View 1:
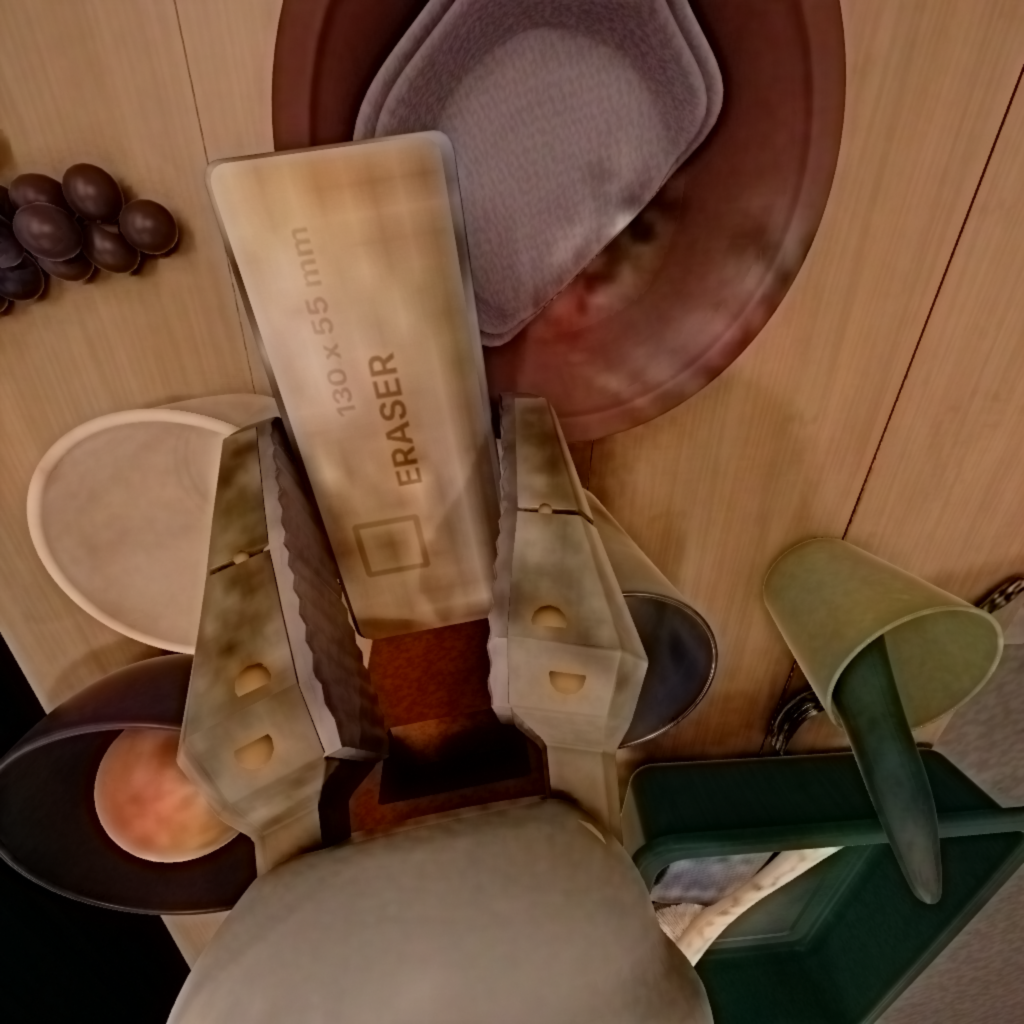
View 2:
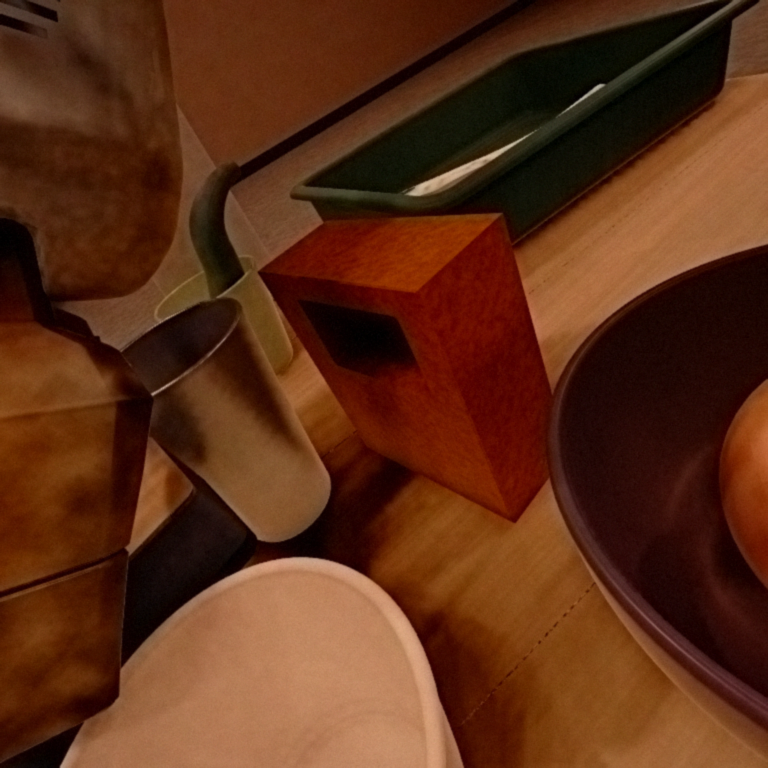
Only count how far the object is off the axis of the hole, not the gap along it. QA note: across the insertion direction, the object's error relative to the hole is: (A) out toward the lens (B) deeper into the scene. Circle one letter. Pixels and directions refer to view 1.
B
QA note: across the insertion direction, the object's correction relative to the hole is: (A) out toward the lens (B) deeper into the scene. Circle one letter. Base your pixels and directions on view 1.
A
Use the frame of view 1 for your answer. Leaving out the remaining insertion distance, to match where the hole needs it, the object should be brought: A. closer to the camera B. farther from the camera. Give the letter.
A
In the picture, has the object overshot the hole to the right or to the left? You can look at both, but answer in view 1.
It has overshot to the right.
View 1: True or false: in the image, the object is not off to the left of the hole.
True
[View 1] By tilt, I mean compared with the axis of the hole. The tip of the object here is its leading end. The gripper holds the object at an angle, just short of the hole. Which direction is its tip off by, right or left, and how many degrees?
Left, 1.7 degrees
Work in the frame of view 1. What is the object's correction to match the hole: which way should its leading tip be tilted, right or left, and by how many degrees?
Right, 1.7 degrees
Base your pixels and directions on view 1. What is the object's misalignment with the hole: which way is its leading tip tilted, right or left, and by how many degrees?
Left, 1.7 degrees
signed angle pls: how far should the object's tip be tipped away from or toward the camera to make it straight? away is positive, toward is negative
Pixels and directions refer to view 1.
+4.8°
